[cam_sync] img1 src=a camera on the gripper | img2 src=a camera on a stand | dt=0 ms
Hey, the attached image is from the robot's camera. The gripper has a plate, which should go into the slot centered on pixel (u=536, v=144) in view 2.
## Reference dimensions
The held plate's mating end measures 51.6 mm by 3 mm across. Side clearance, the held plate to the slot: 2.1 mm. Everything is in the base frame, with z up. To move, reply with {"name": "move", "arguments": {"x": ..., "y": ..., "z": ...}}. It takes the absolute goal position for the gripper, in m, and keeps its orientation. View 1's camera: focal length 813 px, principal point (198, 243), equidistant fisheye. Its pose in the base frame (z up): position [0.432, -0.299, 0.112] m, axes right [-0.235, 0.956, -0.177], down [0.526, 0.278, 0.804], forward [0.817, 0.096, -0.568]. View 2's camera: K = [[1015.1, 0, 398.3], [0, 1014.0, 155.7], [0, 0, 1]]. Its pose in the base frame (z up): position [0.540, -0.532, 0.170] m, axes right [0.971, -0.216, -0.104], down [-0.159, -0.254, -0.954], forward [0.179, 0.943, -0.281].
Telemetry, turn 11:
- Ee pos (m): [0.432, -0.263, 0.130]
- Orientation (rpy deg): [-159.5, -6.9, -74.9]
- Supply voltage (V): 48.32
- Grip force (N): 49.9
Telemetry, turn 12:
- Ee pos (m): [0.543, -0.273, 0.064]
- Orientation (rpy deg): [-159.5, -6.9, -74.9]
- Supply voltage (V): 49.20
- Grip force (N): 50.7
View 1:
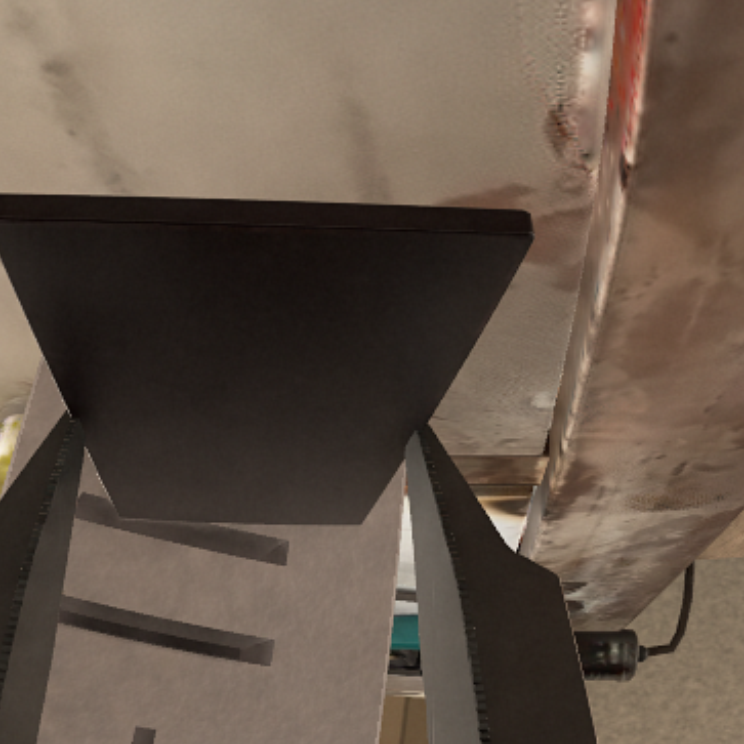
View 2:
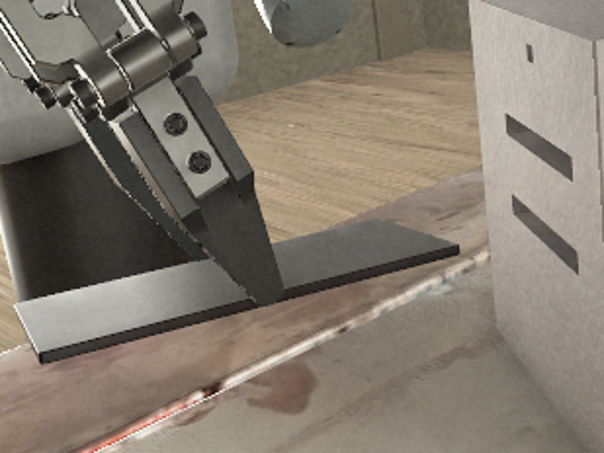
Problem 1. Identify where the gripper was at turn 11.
[0.432, -0.263, 0.130]
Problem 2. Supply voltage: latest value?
49.20 V
